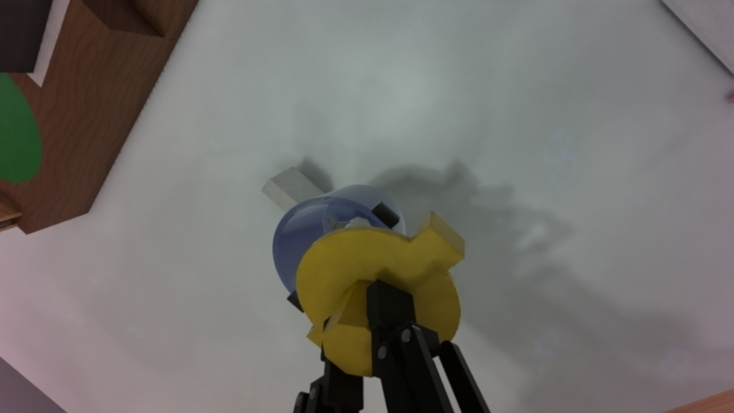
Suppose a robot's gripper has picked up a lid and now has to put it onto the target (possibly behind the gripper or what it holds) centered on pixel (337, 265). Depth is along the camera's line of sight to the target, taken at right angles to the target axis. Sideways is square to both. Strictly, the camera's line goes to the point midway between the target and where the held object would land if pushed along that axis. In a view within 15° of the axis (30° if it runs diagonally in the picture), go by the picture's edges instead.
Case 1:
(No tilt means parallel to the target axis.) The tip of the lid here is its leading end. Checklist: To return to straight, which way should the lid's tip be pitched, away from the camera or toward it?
The tip should be pitched 5° away from the camera.
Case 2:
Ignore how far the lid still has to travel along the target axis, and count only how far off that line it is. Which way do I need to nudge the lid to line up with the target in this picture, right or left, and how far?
Left, 21.5 mm
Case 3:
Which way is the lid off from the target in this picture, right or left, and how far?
Right, 21.5 mm
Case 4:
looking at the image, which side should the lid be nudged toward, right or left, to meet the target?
left
